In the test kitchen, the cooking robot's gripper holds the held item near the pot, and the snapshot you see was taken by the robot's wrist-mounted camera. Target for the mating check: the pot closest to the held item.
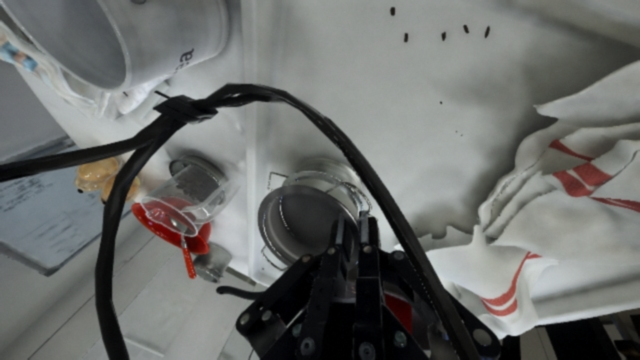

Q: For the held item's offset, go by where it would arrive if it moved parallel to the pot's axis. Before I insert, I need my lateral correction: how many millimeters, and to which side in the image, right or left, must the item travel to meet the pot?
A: 2.0 mm, left
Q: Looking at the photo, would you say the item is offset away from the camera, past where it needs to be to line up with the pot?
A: No
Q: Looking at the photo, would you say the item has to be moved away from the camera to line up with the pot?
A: Yes
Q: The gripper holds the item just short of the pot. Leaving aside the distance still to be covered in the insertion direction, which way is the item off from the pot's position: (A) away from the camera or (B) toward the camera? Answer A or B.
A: B
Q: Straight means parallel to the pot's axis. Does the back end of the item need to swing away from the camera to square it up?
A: Yes
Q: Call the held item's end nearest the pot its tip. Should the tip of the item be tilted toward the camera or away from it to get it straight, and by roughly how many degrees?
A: Toward the camera, 16°
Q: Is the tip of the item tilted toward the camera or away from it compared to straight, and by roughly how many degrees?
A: Away from the camera, 16°
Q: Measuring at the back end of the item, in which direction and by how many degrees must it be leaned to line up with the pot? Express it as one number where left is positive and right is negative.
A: -6°
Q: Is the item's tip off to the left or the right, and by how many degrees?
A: The right, 6°
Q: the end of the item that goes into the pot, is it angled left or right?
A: right
